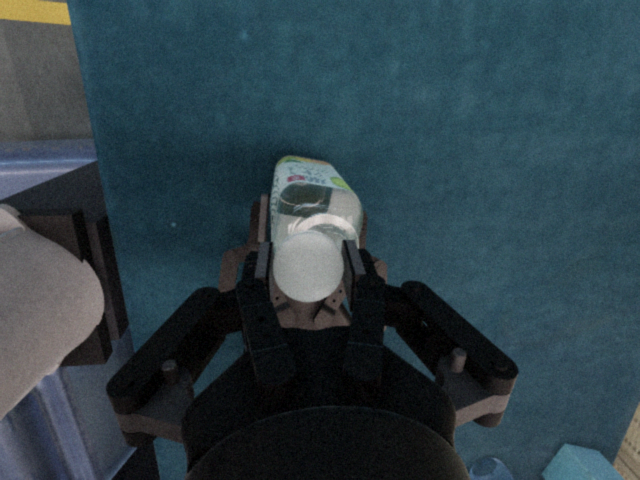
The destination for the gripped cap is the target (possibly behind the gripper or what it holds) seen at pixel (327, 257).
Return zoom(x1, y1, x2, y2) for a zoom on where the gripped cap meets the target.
zoom(230, 190, 380, 340)
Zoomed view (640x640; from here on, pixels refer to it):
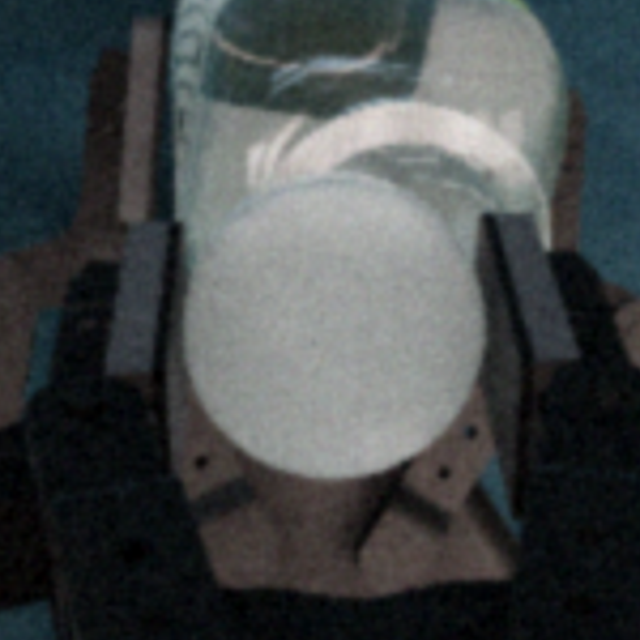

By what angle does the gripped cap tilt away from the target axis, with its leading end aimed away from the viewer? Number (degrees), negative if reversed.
+15

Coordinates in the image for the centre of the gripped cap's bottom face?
[331, 315]

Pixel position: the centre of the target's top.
[414, 287]

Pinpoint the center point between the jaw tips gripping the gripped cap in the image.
[333, 301]

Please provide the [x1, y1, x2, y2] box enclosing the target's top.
[296, 177, 530, 390]

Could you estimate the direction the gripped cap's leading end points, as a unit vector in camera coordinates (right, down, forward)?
[-0.07, -0.12, 0.99]

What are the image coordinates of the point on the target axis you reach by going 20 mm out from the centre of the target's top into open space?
[436, 352]

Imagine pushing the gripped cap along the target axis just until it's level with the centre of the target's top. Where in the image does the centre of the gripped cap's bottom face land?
[328, 298]
